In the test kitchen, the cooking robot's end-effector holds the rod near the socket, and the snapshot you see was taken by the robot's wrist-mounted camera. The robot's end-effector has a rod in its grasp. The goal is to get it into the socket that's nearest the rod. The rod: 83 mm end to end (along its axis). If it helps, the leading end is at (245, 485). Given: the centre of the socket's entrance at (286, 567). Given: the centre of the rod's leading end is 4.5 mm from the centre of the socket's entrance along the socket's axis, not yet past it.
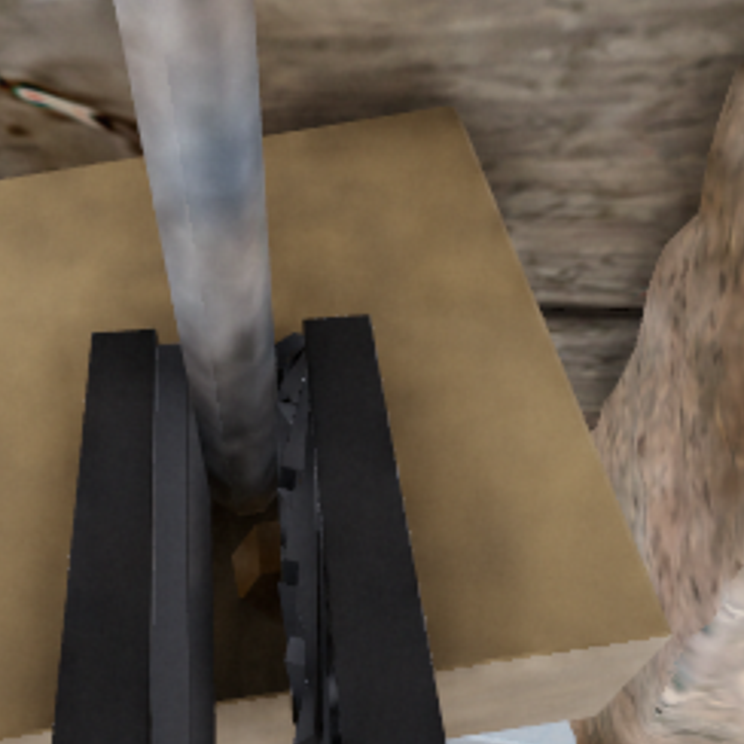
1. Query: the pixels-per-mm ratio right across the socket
8.6
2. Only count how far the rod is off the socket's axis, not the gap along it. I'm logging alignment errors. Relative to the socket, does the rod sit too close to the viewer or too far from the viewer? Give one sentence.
It sits too far from the viewer.
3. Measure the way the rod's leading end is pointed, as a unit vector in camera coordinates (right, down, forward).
[0.12, 0.56, 0.82]
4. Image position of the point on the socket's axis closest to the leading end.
(285, 552)
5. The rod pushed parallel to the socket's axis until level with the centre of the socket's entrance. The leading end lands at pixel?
(246, 501)
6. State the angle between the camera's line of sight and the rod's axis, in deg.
27
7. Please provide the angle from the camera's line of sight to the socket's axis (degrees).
21
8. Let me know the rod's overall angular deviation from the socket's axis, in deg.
1
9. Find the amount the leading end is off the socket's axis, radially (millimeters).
9.6
